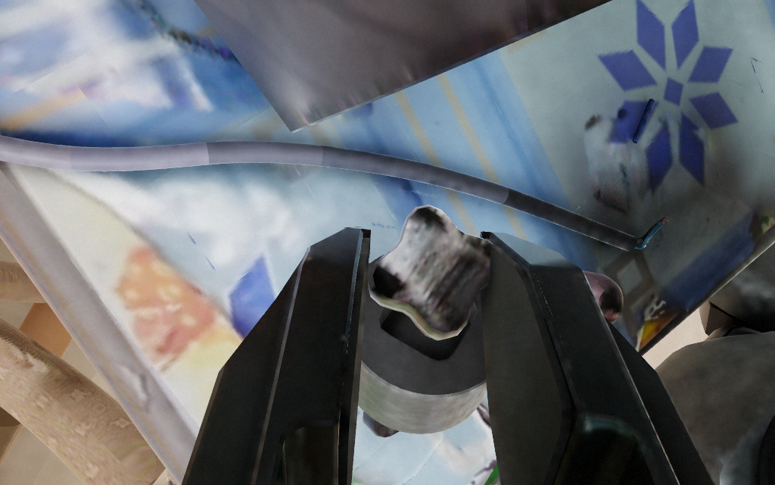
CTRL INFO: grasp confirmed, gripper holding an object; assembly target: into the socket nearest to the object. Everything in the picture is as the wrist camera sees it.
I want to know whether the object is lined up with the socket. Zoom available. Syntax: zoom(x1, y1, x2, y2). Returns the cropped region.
zoom(260, 115, 630, 485)
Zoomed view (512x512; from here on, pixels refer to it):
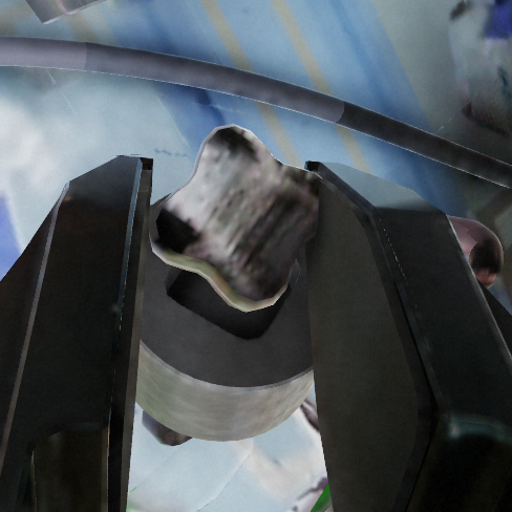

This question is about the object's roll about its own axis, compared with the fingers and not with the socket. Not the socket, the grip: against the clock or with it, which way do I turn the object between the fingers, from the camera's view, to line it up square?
against

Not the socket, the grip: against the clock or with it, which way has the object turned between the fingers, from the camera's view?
with

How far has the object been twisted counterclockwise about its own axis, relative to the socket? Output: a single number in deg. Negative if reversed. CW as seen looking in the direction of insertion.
-1

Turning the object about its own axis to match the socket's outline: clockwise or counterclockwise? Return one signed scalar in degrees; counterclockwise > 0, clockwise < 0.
1

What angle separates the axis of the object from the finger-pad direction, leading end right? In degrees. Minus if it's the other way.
-1

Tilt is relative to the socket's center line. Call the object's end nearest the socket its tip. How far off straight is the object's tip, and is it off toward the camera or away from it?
25°, away from the camera

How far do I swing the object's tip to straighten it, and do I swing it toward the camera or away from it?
25°, toward the camera

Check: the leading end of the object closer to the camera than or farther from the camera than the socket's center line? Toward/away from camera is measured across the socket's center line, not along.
Closer

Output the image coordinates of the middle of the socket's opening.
(233, 276)

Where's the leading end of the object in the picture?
(234, 226)

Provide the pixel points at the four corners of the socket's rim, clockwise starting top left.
(213, 210), (308, 262), (255, 349), (155, 289)

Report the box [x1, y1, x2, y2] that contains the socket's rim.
[155, 210, 308, 349]

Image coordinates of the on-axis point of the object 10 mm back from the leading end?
(243, 215)

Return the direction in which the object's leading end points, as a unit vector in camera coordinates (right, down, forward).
[-0.03, 0.20, 0.98]

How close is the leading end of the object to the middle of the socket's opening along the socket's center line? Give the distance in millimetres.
29.0 mm

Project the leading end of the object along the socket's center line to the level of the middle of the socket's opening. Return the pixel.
(209, 323)
